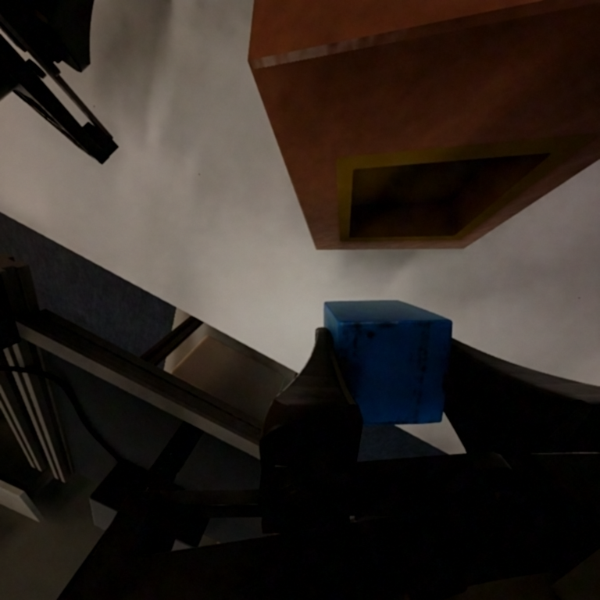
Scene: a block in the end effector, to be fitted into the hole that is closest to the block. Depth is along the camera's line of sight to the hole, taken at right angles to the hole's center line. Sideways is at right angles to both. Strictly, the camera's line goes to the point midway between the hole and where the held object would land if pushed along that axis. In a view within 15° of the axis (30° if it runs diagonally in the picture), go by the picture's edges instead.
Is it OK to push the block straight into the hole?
No. Swing the block's rear end 2° right and 17° toward the camera, pivoting on its leading end. Turn it 13° counterclockwise, as seen from its rear end. Shift the block 0.017 m right and 0.025 m toward the camera. Then slide it straight in.
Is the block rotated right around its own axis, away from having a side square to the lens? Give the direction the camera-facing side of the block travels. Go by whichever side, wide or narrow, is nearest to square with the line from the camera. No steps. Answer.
yes
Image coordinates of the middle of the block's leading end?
(375, 308)
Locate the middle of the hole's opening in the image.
(415, 210)
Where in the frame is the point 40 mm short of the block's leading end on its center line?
(372, 377)
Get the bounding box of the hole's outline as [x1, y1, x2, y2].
[349, 152, 553, 237]
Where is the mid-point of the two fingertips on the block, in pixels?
(370, 339)
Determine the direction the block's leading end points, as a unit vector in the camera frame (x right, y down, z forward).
[-0.02, -0.99, -0.17]
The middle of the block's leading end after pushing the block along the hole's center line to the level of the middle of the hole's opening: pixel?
(377, 238)
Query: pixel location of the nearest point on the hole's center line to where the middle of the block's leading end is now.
(415, 303)
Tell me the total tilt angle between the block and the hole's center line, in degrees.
17°
